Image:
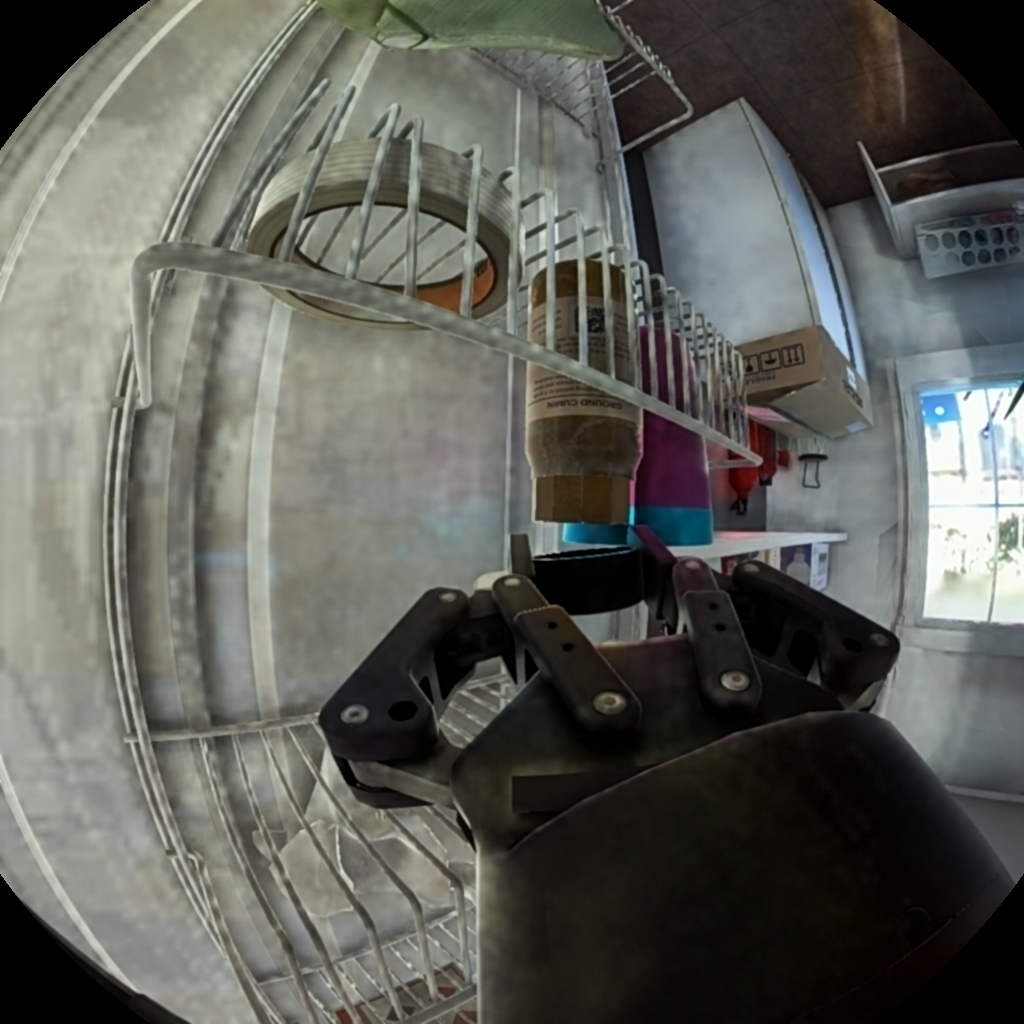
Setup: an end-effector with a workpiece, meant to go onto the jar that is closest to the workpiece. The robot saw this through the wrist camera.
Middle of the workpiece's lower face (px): [583, 552]
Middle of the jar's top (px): [583, 523]
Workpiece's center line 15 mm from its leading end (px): [586, 592]
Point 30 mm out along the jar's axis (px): [579, 603]
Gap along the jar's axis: 11.0 mm
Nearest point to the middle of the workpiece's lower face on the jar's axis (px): [582, 553]
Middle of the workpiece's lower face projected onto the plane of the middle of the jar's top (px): [584, 523]
